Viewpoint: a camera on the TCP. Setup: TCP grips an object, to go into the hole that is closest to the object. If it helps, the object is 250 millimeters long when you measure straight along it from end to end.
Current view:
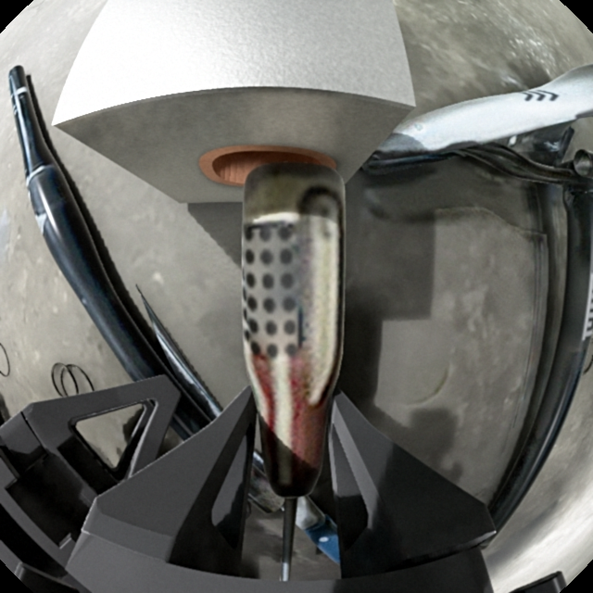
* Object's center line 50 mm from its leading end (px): (290, 319)
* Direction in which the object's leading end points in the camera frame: [0.02, -0.99, -0.11]
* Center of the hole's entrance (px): (267, 170)
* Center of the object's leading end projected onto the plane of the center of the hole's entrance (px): (294, 168)
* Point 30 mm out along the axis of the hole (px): (263, 254)
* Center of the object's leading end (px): (294, 173)
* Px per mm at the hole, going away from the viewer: 0.9

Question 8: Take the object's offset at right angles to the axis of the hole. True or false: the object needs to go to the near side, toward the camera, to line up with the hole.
False

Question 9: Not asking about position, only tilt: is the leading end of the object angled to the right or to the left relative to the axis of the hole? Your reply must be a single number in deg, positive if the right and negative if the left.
-0.2

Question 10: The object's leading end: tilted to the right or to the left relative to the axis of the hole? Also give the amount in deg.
Left, 0.2°
